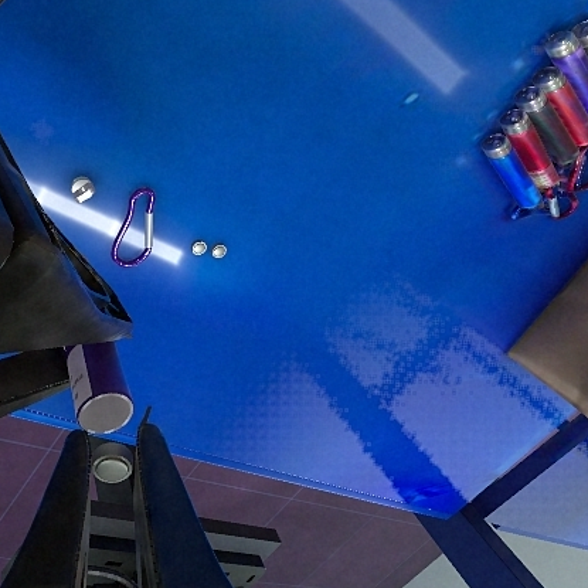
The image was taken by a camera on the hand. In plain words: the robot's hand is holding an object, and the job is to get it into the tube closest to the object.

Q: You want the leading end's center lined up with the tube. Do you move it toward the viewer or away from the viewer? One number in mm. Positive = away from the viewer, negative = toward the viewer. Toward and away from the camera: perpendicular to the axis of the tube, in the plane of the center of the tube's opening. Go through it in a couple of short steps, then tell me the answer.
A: Leading end at [112, 456], tube at [106, 413]
Gap along the axis ≈ 5.9 mm
Pushed straight in, it lands at [107, 433]
Its miss has a component of 19.1 px away from the viewer
Scale that way ≈ 3.04 px/mm
Offset = 19.1 / 3.04 = 6.3 mm
Final answer: -6.3
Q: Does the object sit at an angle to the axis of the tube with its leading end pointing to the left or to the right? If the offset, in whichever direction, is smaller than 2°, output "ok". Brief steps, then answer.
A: Leading end at [112, 456]
10 mm back along its center line: [111, 501]
If it were straight, that would be at [122, 502]
The difference has a component of 10.0 px to the left
At about 5.22 px/mm, that's 10.0 / 5.22 = 1.9 mm
Its tail end leans asin(1.9 / 10) = 11° that way, so its leading end points to the right
Final answer: Right
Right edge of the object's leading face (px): [132, 454]
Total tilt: 12°
